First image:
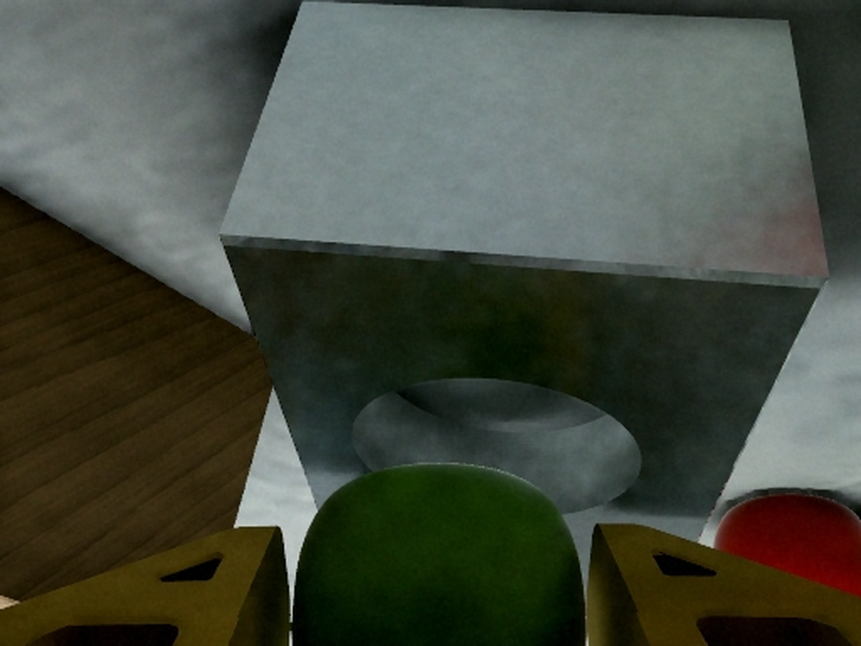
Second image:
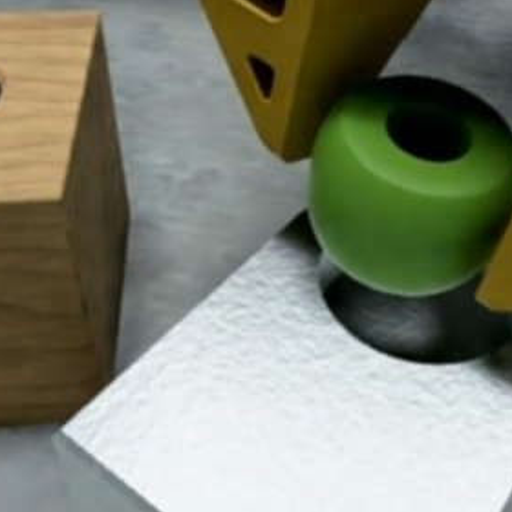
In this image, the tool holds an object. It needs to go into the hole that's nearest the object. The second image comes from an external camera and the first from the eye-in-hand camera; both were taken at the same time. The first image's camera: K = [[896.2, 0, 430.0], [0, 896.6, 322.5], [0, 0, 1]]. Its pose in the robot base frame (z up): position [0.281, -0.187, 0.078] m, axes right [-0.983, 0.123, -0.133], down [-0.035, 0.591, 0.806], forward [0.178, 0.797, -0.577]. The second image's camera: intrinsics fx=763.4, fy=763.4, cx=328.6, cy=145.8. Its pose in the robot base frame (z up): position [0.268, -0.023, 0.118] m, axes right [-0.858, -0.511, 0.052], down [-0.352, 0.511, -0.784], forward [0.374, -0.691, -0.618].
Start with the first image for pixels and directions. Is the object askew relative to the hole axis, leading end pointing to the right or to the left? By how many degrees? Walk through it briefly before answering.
Leading end at (438, 511)
10 mm back along its center line: (438, 606)
If it were straight, that would be at (425, 605)
The difference has a component of 13.3 px to the right
At about 10.1 px/mm, that's 13.3 / 10.1 = 1.3 mm
Its tail end leans asin(1.3 / 10) = 7° that way, so its leading end points to the left
=> 7° left

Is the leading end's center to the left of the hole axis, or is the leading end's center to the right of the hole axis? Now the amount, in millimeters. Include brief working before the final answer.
Leading end at (438, 511), hole at (493, 456)
Gap along the axis ≈ 6.9 mm
Pushed straight in, it lands at (446, 453)
Its miss has a component of 47.5 px to the left
Scale that way ≈ 9.15 px/mm
Offset = 47.5 / 9.15 = 5.2 mm
=> 5.2 mm left
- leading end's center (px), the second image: (396, 229)
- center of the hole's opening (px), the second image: (422, 276)
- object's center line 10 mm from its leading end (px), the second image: (412, 182)
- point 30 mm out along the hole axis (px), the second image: (453, 113)
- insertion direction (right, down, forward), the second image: [-0.05, 0.78, 0.62]
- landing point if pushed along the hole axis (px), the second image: (391, 262)
